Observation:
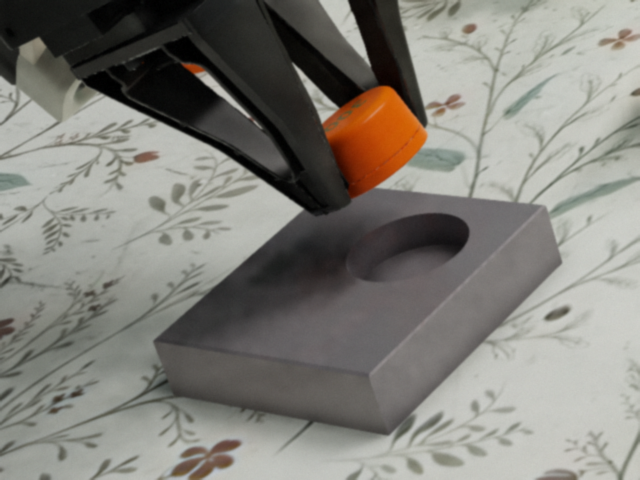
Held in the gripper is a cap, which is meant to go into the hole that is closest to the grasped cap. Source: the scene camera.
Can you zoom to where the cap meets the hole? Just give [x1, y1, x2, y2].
[280, 70, 520, 310]
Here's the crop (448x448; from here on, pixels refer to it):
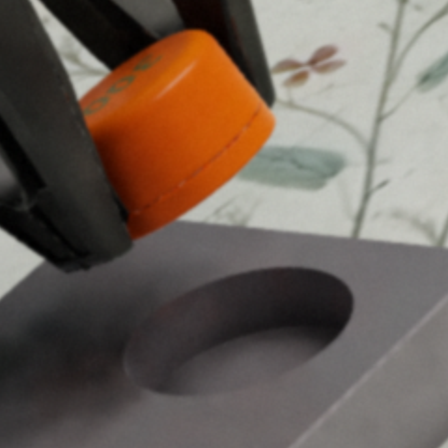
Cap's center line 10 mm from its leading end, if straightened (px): [175, 120]

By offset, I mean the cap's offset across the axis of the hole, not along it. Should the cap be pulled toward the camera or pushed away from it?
pushed
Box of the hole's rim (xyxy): [123, 267, 352, 395]
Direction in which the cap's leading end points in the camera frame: [0.59, 0.77, 0.24]
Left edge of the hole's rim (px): [123, 366]
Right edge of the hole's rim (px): [352, 293]
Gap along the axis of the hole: 27.4 mm

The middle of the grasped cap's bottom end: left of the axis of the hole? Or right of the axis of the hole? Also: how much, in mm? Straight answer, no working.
0.6 mm right
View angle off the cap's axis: 77°
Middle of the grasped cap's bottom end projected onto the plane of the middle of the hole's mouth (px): [243, 335]
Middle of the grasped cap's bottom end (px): [193, 179]

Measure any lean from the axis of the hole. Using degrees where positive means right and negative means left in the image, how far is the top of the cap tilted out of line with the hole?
-19°

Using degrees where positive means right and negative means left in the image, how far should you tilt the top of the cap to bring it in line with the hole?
19°
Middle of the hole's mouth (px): [237, 330]

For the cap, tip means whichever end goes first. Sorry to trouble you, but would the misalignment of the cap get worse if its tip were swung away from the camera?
No
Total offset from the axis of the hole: 2.2 mm
